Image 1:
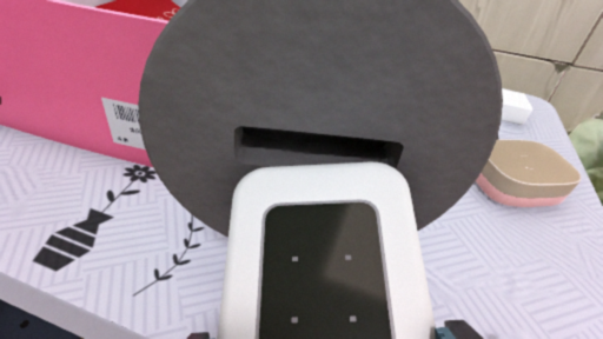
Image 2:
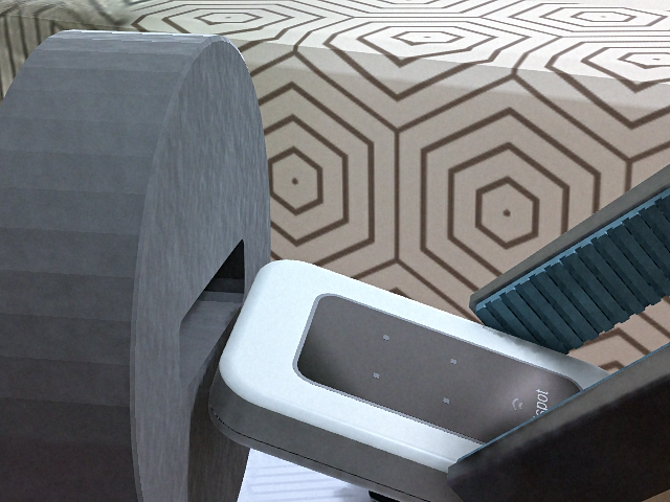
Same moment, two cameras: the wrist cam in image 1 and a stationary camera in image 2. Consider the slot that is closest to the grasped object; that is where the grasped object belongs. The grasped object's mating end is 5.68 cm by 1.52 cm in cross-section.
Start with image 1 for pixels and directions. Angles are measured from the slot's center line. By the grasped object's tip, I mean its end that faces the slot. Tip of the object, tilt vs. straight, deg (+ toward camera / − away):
19°
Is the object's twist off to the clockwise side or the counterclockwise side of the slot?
counterclockwise
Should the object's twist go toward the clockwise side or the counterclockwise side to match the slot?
clockwise
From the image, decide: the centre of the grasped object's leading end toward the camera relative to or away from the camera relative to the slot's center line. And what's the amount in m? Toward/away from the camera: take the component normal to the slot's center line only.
Away, 0.0057 m
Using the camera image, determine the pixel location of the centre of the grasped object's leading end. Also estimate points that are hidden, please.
[319, 172]
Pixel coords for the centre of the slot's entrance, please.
[317, 153]
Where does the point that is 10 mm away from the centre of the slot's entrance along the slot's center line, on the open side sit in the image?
[318, 171]
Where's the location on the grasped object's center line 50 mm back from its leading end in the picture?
[324, 328]
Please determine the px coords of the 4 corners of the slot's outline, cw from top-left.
[233, 125], [406, 142], [392, 178], [234, 163]
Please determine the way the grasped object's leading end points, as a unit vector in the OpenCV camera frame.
[0.00, -0.85, 0.52]
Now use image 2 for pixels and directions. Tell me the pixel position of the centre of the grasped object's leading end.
[232, 332]
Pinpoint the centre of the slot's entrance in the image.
[215, 309]
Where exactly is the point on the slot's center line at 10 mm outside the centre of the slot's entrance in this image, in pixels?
[259, 312]
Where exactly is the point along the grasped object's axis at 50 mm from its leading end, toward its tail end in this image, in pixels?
[444, 407]
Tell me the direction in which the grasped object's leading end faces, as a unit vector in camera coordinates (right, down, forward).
[-0.94, -0.34, 0.00]
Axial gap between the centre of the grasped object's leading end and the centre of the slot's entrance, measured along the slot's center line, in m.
0.0036 m
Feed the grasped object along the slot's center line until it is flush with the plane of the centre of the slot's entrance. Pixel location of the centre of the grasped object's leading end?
[216, 331]
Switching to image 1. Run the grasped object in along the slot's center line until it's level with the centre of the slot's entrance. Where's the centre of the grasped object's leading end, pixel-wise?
[318, 165]
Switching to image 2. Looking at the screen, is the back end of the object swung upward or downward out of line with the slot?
downward
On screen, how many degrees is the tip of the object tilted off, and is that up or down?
16°, up
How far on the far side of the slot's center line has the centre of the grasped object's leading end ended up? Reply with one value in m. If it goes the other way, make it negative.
0.0033
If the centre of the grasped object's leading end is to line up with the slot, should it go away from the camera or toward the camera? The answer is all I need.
Toward
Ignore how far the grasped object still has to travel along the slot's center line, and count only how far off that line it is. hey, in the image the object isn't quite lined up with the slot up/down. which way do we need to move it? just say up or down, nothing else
up
